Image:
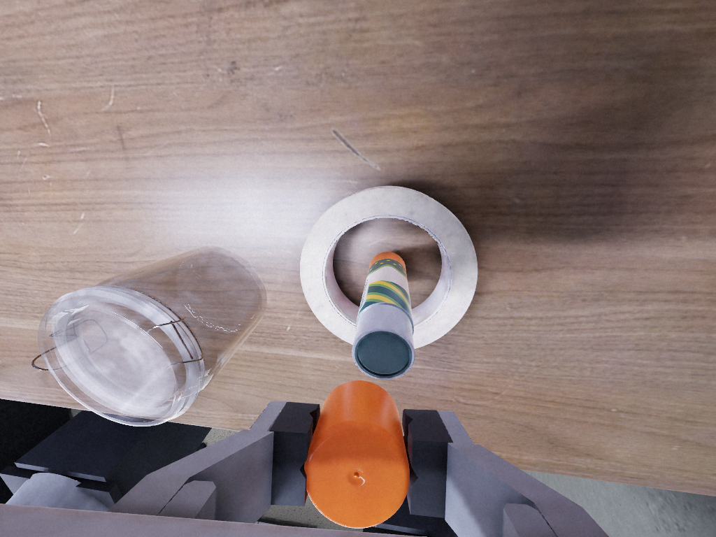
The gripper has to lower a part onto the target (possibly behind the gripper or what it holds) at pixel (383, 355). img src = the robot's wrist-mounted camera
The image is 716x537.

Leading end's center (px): (359, 419)
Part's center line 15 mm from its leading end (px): (357, 450)
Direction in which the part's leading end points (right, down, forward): [0.04, 0.00, 1.00]
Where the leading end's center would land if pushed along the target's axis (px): (365, 378)

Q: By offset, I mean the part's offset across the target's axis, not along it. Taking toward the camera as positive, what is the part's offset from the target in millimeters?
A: -12.2 mm

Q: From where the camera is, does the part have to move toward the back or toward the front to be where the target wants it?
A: front

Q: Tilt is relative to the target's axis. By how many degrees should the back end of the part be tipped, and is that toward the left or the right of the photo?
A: 3.1°, toward the left.

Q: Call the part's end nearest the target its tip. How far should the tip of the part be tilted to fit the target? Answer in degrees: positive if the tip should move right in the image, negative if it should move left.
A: +3.1°

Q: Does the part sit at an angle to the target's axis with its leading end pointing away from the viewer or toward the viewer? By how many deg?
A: 20.5 degrees away

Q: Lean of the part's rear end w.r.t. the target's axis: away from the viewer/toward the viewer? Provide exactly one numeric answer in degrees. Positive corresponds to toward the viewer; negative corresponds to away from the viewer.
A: 20.5

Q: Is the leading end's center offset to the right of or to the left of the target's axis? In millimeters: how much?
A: 6.2 mm left

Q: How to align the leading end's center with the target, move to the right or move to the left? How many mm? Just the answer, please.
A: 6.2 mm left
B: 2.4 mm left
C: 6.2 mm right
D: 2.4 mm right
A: C
